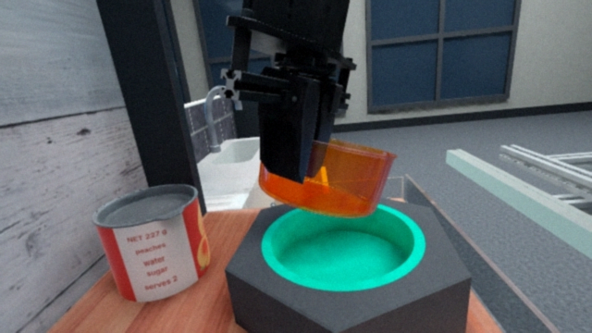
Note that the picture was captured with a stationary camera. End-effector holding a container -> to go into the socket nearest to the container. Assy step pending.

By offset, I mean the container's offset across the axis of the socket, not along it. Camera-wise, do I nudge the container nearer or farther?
nearer
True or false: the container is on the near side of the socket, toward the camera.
False
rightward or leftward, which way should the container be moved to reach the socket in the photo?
rightward
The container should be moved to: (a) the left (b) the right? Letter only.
b
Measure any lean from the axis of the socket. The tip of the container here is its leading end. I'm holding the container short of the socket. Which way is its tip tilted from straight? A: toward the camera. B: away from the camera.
A
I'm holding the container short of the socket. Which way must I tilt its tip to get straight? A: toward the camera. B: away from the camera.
B
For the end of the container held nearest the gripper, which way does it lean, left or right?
right
